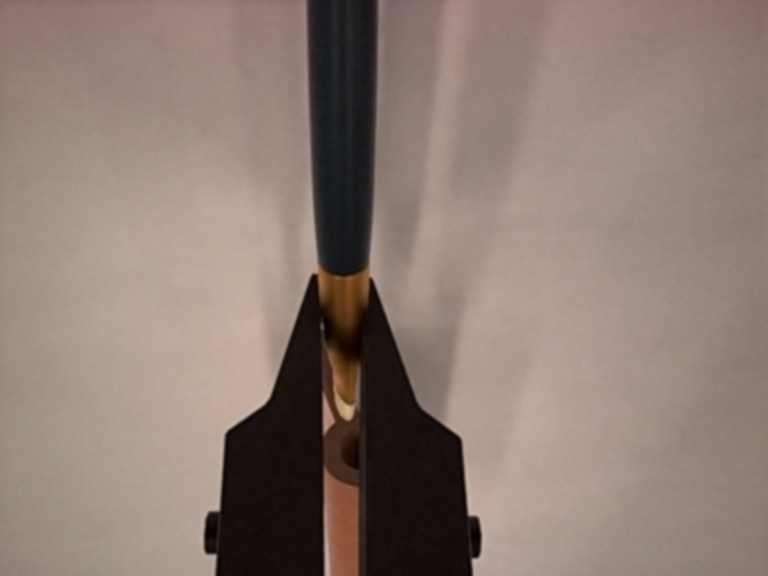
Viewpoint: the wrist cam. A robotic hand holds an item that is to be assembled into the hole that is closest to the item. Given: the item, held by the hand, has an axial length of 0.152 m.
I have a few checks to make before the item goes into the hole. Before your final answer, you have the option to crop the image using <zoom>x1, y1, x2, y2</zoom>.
<zoom>270, 360, 450, 540</zoom>
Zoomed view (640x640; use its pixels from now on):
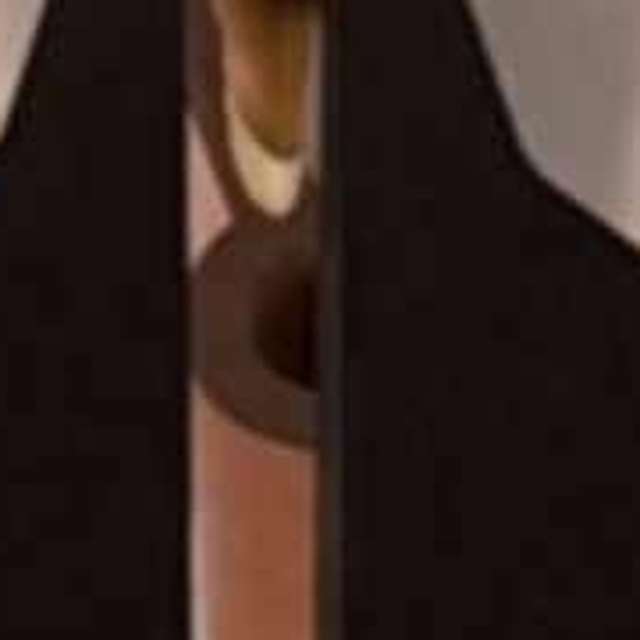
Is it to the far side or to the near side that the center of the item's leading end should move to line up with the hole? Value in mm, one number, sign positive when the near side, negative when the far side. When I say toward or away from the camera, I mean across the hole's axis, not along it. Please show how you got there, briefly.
Leading end at [264, 192], hole at [329, 316]
Gap along the axis ≈ 5.4 mm
Pushed straight in, it lands at [266, 246]
Its miss has a component of 71.3 px to the far side
Scale that way ≈ 17.18 px/mm
Offset = 71.3 / 17.18 = 4.2 mm
=> 4.2
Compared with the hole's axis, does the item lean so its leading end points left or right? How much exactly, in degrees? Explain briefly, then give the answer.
Leading end at [264, 192]
10 mm back along its center line: [263, 88]
If it were straight, that would be at [260, 85]
The difference has a component of 3.7 px right
At about 20.84 px/mm, that's 3.7 / 20.84 = 0.2 mm
Its tail end leans asin(0.2 / 10) = 1° that way, so its leading end points left
=> left, 1°
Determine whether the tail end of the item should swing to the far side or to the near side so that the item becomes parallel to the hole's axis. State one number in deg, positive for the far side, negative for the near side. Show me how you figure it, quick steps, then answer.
If it were straight, the item would be seen about 31° from end-on
It's seen about 30° from end-on
Its tail end leans 31 - 30 = 1° to the near side, so its leading end points to the far side
=> 1
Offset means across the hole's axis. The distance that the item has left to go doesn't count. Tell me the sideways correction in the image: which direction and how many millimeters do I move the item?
Right, 3.2 mm
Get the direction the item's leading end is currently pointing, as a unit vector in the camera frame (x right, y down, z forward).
[-0.03, 0.61, 0.79]
